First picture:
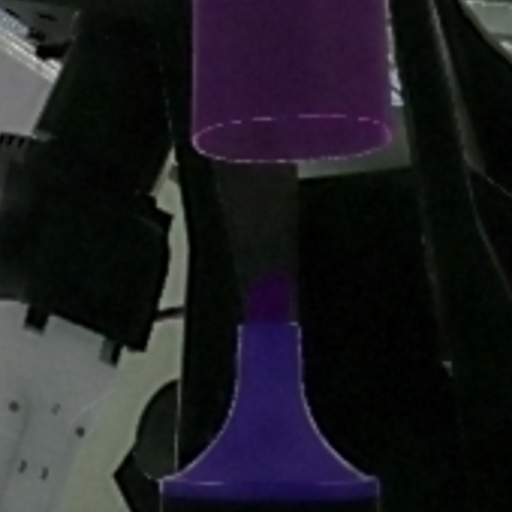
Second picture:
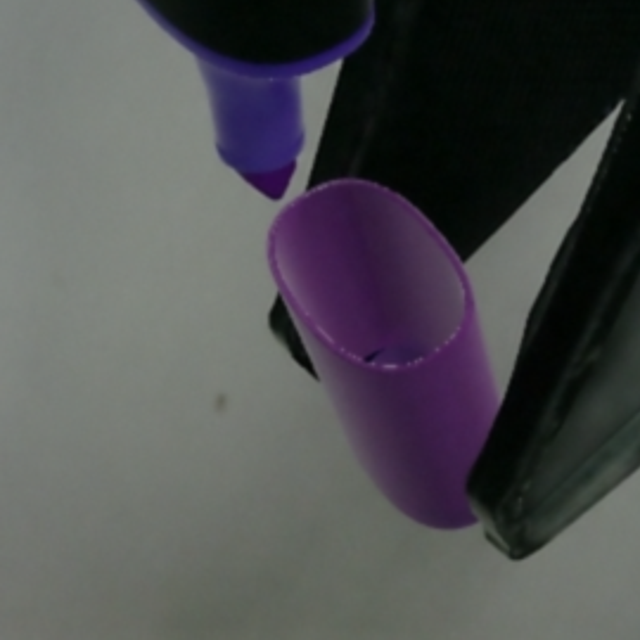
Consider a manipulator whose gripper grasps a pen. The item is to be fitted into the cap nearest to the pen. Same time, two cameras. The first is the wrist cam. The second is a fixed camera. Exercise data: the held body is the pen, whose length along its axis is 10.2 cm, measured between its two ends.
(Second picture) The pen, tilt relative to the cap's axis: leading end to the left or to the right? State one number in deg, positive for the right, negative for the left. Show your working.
Leading end at (267, 195)
20 mm back along its center line: (245, 29)
If it were straight, that would be at (206, 43)
The difference has a component of 41.7 px to the right
At about 11.95 px/mm, that's 41.7 / 11.95 = 3.5 mm
Its tail end leans asin(3.5 / 20) = 10° that way, so its leading end points to the left
So: -10
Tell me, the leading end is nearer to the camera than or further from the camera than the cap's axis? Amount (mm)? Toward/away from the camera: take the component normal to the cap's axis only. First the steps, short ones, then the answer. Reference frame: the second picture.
The second picture: leading end at (267, 195), cap at (367, 271)
The first picture: leading end at (269, 271), cap at (292, 140)
Let g be the gap along the axis, d the offset away from the second picture's camera, and s the offset to the right in the second picture
s ≈ -6.3 mm
In the second picture it looks 9.6 mm out along the axis: 0.65 g + 0.76 d + 0.02 s = 9.6
In the first picture it looks 15.9 mm out along the axis: 0.93 g + 0.06 d + 0.36 s = 15.9
Solving: g = 19.8 mm, d = -4.1 mm
So: 4.1 mm nearer
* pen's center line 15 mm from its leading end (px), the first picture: (270, 391)
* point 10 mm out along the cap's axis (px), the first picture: (293, 212)
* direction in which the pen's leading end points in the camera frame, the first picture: [0.00, -1.00, -0.01]
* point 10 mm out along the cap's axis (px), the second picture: (344, 207)
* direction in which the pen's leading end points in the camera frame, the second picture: [0.02, 0.69, 0.72]
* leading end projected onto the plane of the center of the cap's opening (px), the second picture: (319, 325)
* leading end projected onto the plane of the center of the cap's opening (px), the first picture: (267, 120)
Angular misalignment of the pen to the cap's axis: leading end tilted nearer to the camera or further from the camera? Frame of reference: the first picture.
nearer
